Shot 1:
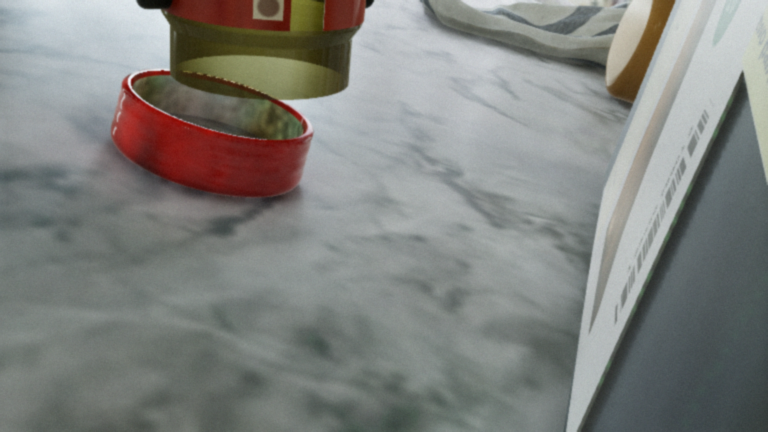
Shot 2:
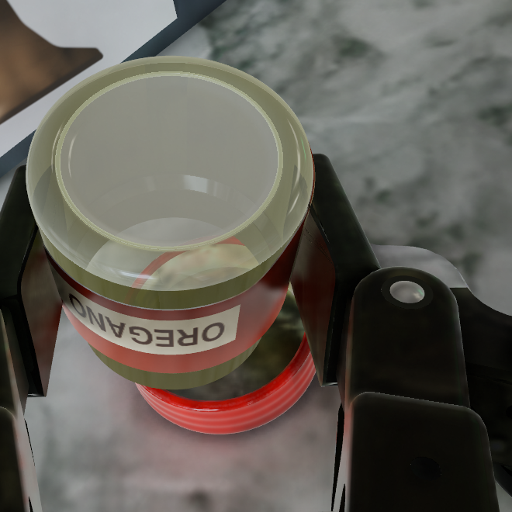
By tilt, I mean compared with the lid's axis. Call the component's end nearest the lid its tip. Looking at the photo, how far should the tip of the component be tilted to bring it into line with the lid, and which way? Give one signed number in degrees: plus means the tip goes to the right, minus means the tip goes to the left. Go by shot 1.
-12°
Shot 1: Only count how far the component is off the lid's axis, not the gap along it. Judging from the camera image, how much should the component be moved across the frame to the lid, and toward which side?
7 mm toward the left
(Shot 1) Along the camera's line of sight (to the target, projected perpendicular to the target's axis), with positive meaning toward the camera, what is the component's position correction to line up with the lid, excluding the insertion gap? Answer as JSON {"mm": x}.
{"mm": 3}
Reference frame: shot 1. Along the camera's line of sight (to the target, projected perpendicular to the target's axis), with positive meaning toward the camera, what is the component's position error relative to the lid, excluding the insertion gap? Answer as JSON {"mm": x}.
{"mm": -3}
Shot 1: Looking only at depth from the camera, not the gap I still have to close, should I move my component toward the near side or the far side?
Toward the near side.
